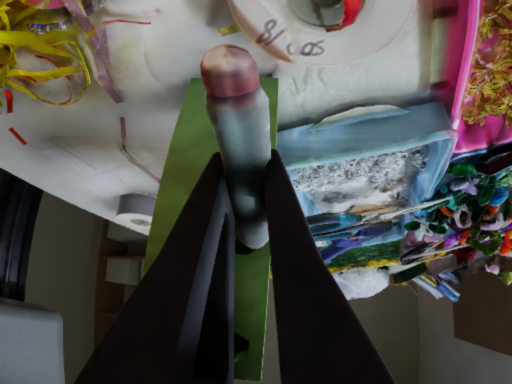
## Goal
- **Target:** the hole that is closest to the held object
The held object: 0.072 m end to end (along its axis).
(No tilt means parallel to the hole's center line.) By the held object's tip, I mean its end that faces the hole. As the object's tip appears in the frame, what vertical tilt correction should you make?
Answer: Tip tilted up
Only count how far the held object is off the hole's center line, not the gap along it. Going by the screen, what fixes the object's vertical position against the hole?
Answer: Bring it higher
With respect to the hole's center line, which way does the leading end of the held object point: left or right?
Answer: Right
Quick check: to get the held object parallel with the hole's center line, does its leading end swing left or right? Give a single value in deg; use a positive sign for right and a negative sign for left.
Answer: -2
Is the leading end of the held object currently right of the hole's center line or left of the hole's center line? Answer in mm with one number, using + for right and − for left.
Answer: +4.7
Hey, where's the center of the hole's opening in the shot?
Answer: (243, 238)
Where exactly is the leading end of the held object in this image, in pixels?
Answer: (255, 241)
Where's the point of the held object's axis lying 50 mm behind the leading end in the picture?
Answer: (240, 140)
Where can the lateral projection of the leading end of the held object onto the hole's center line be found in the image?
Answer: (243, 238)
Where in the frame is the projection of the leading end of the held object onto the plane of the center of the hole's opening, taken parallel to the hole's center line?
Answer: (255, 242)
